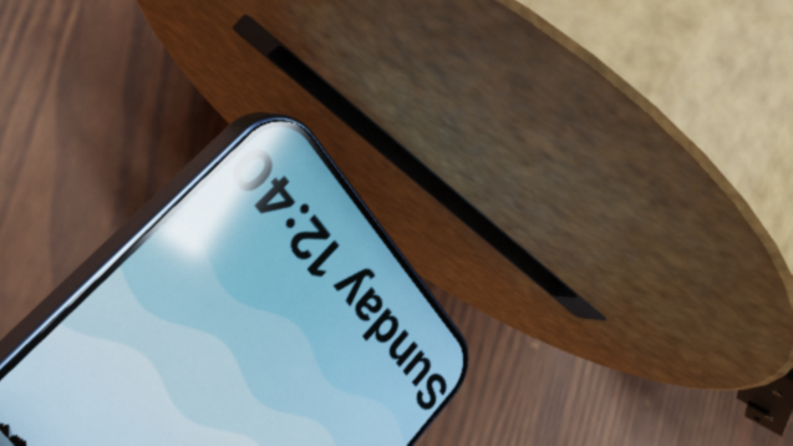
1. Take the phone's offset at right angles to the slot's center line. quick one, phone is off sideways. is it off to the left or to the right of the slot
to the left
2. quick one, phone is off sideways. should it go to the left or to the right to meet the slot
to the right
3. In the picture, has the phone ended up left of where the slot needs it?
Yes
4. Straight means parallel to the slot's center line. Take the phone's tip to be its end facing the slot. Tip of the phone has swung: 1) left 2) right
2
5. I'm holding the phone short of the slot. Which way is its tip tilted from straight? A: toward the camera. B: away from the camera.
B
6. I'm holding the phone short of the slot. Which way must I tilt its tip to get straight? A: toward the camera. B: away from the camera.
A
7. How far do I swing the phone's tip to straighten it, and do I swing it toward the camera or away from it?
3.5°, toward the camera
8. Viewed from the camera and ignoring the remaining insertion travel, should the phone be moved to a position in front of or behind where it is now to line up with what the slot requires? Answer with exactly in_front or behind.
in_front
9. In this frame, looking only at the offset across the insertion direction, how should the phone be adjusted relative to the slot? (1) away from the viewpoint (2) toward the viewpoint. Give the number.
2
